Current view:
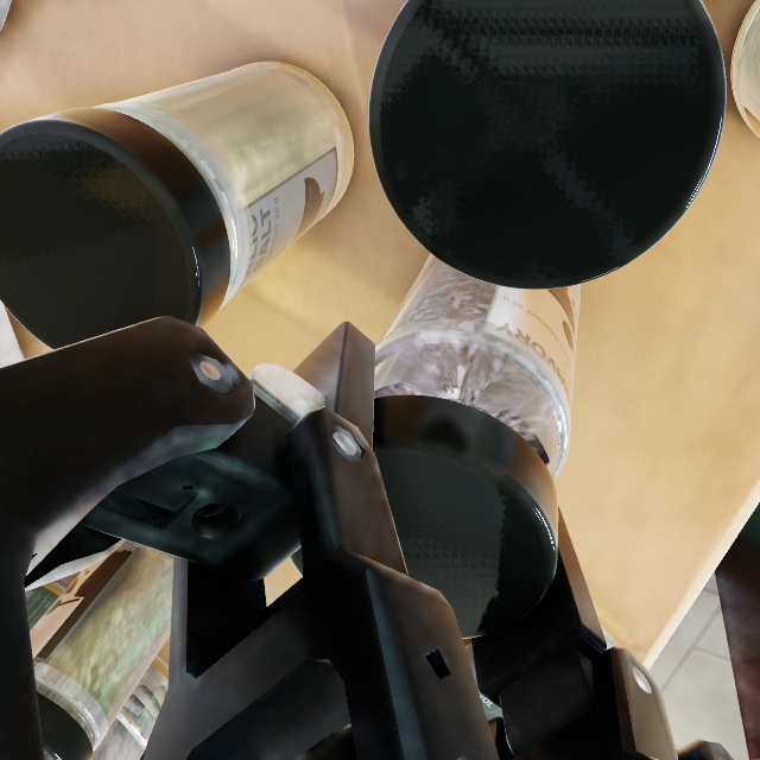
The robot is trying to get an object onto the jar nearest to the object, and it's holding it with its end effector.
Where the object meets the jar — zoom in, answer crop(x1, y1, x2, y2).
crop(260, 280, 660, 680)
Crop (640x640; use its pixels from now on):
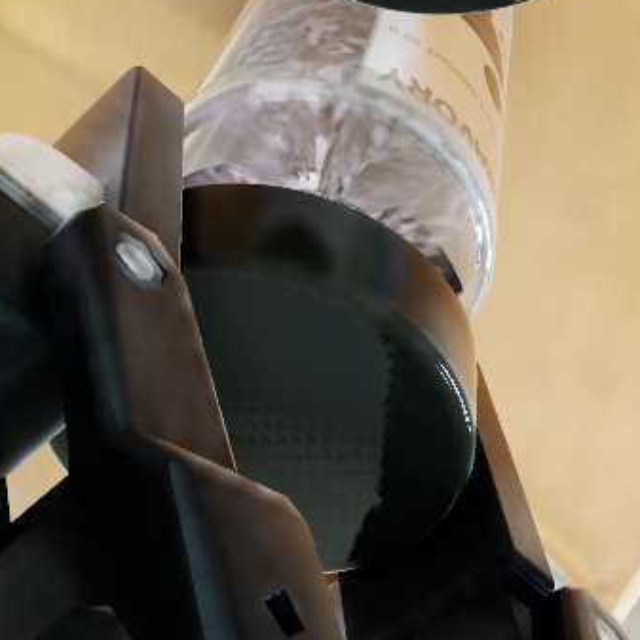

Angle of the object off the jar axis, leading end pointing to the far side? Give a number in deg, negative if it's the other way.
-2.9

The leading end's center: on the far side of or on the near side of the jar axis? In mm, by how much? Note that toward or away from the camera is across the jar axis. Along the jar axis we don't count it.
Far side, 2.1 mm

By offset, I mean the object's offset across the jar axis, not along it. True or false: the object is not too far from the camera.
False

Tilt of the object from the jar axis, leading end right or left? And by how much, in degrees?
Left, 4.0°

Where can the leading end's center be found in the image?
[262, 352]

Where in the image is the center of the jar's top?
[307, 247]

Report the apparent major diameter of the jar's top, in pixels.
363 px

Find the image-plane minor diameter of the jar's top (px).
292 px

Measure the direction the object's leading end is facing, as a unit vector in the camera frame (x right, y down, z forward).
[0.21, -0.55, 0.81]

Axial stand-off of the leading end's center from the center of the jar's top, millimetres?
18.0 mm

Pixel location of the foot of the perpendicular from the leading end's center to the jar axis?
[276, 340]

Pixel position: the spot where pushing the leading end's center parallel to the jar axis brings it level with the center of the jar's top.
[294, 258]

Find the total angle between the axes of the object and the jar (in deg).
5.0°
